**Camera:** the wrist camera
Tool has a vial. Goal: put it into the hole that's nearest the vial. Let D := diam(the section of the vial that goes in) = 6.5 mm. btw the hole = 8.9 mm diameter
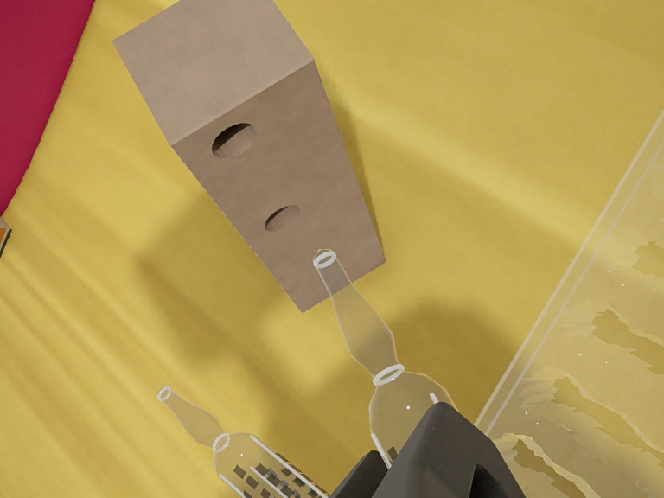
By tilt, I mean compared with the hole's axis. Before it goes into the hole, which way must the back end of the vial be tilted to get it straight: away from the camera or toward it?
The back end must be tilted 3° away from the camera.
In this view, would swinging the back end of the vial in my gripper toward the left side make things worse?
Yes
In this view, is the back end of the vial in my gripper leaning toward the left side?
Yes
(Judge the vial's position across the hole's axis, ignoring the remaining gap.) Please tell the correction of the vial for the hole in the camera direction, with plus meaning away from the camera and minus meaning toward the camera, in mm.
-2.4 mm
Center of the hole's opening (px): (282, 218)
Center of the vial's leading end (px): (318, 249)
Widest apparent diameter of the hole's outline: 41 px
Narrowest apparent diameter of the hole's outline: 19 px
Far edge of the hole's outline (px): (287, 226)
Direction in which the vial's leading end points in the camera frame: [-0.44, -0.77, 0.46]
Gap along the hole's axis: 9.7 mm
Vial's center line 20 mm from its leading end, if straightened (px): (365, 324)
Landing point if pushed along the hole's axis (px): (297, 215)
